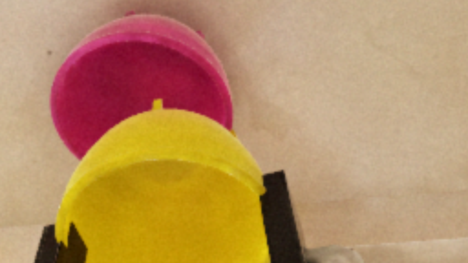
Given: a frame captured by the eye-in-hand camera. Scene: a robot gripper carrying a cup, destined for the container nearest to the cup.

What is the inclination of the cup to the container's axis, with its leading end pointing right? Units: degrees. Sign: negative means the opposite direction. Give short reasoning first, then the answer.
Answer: Leading end at [169, 157]
30 mm back along its center line: [168, 227]
If it were straight, that would be at [158, 227]
The difference has a component of 9.8 px right
At about 3.72 px/mm, that's 9.8 / 3.72 = 2.6 mm
Its rear end leans asin(2.6 / 30) = 5° that way, so its leading end points left
=> -5
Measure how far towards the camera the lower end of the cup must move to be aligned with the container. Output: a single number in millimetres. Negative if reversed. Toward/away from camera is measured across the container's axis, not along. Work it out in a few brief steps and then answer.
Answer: Leading end at [169, 157], container at [140, 116]
Gap along the axis ≈ 10.2 mm
Pushed straight in, it lands at [172, 137]
Its miss has a component of 14.4 px farther from the camera
Scale that way ≈ 2.49 px/mm
Offset = 14.4 / 2.49 = 5.8 mm
=> 5.8
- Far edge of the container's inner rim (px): [128, 179]
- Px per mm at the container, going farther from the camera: 2.5
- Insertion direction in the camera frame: [0.08, -0.55, 0.83]
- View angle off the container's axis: 36°
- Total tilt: 5°
